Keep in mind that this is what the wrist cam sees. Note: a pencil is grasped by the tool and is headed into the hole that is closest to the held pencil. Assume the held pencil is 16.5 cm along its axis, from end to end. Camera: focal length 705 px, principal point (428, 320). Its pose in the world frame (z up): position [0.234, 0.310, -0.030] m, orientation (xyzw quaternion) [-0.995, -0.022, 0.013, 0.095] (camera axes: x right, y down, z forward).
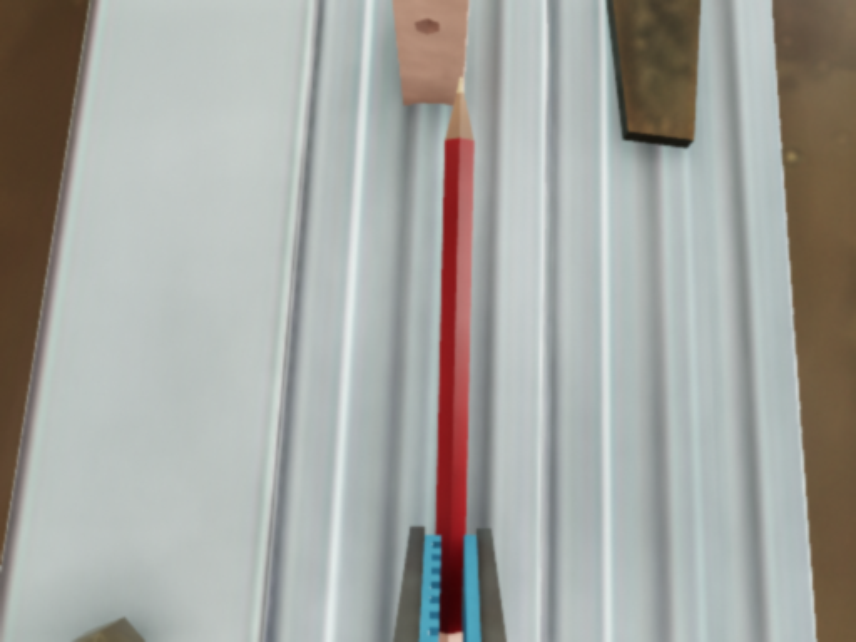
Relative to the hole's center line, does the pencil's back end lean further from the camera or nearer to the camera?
further
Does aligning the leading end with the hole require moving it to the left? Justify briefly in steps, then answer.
Leading end at (460, 77), hole at (427, 26)
Gap along the axis ≈ 13.6 mm
Pushed straight in, it lands at (462, 26)
Its miss has a component of 35.5 px to the right
Scale that way ≈ 4.05 px/mm
Offset = 35.5 / 4.05 = 8.8 mm
Answer: yes
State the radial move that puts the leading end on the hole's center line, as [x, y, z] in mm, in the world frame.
[-8.8, 0.0, -0.3]
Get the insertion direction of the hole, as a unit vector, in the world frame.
[0.00, 1.00, 0.00]
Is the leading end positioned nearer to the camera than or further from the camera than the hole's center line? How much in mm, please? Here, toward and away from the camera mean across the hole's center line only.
nearer, 0.5 mm
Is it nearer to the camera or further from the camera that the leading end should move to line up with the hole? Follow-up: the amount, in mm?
further, 0.5 mm
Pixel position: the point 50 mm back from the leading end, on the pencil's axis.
(456, 282)
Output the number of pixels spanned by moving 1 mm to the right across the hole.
4.0
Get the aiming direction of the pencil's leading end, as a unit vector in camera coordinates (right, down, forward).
[0.02, -1.00, 0.03]
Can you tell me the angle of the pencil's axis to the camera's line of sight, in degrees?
69 deg
